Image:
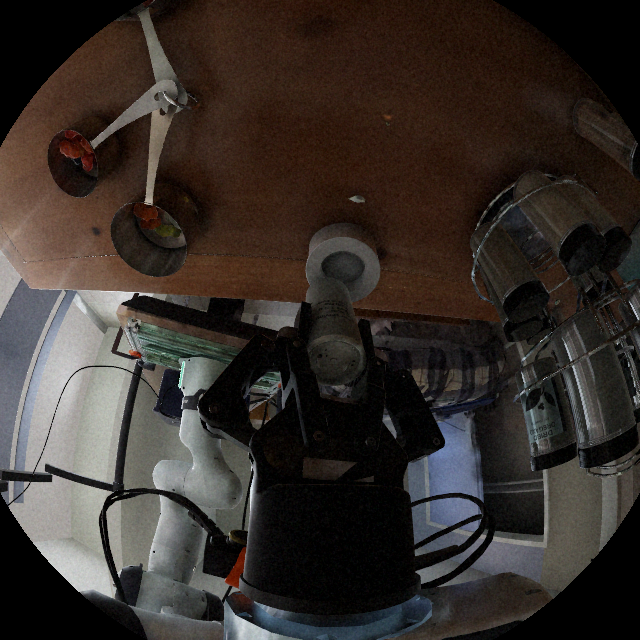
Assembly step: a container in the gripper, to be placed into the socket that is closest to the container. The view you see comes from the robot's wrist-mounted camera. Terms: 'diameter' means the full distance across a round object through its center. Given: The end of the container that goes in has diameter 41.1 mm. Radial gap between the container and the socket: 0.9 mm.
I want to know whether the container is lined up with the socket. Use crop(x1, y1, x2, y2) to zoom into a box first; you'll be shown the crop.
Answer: crop(250, 250, 460, 460)
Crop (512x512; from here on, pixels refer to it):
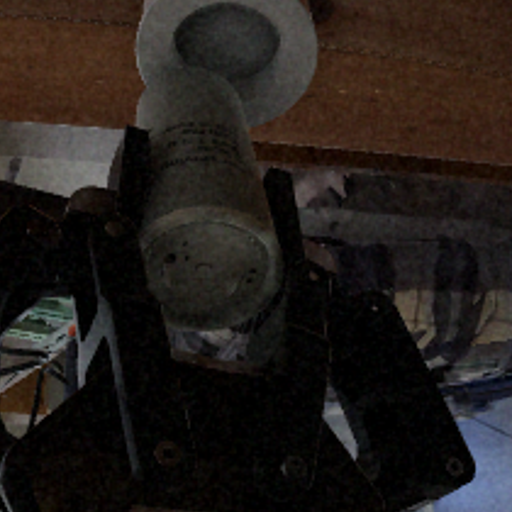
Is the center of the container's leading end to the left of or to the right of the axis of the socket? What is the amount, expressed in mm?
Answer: left, 13 mm
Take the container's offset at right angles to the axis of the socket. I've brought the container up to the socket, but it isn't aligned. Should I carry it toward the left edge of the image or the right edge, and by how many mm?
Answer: The right edge, 13 mm
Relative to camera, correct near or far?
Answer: Near
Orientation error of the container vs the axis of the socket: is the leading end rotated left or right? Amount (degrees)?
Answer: left, 6 deg
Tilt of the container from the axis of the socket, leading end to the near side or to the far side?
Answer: far side
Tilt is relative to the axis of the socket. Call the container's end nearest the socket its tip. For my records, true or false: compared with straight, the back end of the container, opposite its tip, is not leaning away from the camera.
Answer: True
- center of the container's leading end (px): [189, 114]
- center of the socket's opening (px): [226, 55]
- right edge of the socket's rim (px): [283, 60]
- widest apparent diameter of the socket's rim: 114 px
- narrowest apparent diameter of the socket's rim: 101 px
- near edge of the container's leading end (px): [191, 65]
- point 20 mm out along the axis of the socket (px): [226, 81]
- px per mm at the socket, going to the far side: 2.4
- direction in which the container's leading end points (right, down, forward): [-0.02, -0.52, 0.85]
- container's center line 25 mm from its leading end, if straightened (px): [184, 152]
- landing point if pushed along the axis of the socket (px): [189, 107]
